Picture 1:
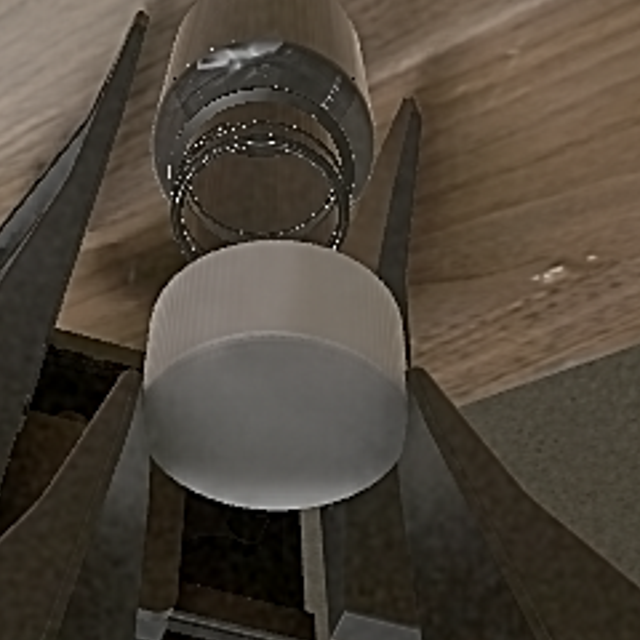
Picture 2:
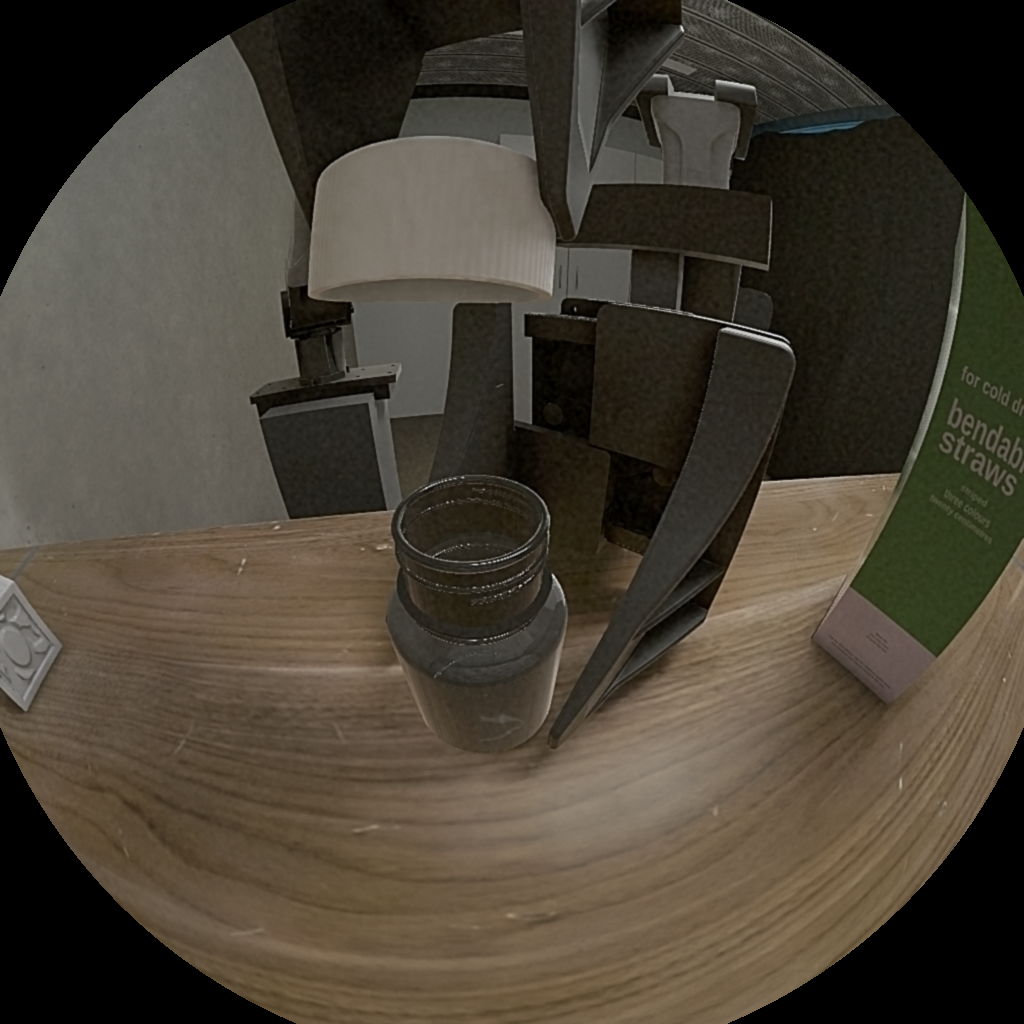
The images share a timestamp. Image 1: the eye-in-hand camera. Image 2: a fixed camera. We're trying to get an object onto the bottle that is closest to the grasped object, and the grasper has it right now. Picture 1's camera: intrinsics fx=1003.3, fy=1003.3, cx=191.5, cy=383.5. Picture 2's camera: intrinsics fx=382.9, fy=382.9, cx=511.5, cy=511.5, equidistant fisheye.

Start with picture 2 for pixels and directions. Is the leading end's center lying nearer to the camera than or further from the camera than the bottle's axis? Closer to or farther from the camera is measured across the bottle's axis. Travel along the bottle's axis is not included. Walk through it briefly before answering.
Picture 2: leading end at (429, 293), bottle at (469, 512)
Picture 1: leading end at (275, 337), bottle at (259, 220)
Let g be the gap along the axis, d the offset away from picture 2's camera, and s the offset to the right in picture 2
s ≈ -4.8 mm
In picture 2 it looks 34.1 mm out along the axis: 0.82 g + 0.57 d + 0.02 s = 34.1
In picture 1 it looks 3.1 mm across the axis (right is positive): 0.48 d - 0.87 s = 3.1
Solving: g = 43.3 mm, d = -2.2 mm
Answer: Nearer

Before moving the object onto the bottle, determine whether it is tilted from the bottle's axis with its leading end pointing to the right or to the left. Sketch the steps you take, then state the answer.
Leading end at (429, 293)
10 mm back along its center line: (433, 233)
If it were straight, that would be at (428, 232)
The difference has a component of 5.1 px to the right
At about 6.58 px/mm, that's 5.1 / 6.58 = 0.8 mm
Its rear end leans asin(0.8 / 10) = 5° that way, so its leading end points to the left
Answer: Left

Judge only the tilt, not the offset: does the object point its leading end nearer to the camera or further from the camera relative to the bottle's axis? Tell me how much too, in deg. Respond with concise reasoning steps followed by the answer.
Leading end at (429, 293)
10 mm back along its center line: (433, 233)
If it were straight, that would be at (428, 232)
The difference has a component of 1.1 px further from the camera
At about 0.77 px/mm, that's 1.1 / 0.77 = 1.4 mm
Its rear end leans asin(1.4 / 10) = 8° that way, so its leading end points nearer to the camera
Answer: 8° nearer

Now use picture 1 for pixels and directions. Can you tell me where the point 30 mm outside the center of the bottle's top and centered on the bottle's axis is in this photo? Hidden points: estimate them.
(255, 311)

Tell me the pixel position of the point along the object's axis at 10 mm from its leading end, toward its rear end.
(273, 386)

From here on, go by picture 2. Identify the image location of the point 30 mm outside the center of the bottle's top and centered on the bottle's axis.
(462, 367)

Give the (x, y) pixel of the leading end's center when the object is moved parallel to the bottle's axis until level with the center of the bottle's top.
(446, 521)

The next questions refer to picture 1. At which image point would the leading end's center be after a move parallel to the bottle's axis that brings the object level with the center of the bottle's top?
(277, 200)
